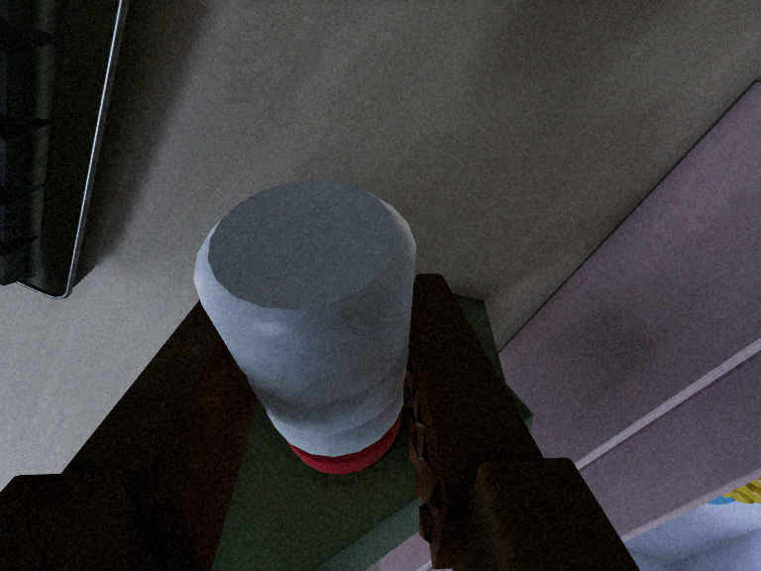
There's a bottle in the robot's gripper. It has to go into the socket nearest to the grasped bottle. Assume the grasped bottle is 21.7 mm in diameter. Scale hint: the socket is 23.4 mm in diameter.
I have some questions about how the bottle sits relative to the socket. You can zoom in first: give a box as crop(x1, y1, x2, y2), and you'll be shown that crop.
crop(70, 171, 470, 571)
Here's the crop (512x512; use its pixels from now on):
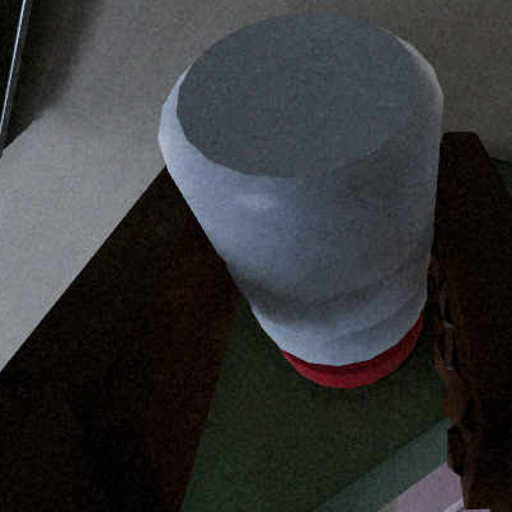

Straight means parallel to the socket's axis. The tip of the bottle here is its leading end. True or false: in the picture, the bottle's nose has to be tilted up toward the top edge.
True

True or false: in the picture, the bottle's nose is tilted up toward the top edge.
False

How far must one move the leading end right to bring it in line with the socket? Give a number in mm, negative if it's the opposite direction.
-0.5

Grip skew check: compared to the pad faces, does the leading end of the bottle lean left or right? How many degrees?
3° right

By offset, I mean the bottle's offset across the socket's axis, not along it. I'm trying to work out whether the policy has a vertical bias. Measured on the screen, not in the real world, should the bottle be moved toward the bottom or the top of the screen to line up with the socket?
Top

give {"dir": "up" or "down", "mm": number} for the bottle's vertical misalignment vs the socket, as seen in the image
{"dir": "down", "mm": 2.8}

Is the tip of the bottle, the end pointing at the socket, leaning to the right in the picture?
No

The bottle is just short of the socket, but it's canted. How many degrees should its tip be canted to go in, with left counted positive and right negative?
-12°
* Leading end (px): [350, 311]
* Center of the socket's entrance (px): [357, 304]
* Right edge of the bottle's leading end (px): [424, 311]
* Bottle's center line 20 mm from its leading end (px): [334, 241]
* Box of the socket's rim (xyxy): [284, 236, 432, 386]
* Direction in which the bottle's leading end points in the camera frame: [0.02, 0.64, 0.76]
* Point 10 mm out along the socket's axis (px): [337, 278]
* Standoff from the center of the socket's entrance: 4.8 mm
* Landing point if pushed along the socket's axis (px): [359, 323]
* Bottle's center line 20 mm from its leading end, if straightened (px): [298, 247]
